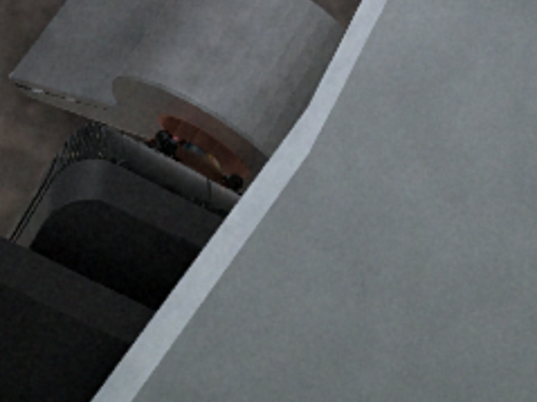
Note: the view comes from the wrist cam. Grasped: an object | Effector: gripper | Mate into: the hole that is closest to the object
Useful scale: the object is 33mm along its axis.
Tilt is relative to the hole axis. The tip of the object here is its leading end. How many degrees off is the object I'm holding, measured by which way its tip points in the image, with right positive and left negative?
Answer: -8°

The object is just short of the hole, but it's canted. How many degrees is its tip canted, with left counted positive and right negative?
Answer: +8°

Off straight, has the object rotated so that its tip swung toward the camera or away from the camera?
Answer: Toward the camera

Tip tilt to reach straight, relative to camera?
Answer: 3° away from the camera.

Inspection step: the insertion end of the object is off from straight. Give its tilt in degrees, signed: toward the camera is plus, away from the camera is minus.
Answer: 3°

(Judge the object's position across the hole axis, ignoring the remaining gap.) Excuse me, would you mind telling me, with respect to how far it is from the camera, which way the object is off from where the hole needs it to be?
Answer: Too far from the camera

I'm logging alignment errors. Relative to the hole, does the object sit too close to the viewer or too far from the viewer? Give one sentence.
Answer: It sits too far from the viewer.

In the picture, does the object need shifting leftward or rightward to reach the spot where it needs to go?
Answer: It needs shifting rightward.
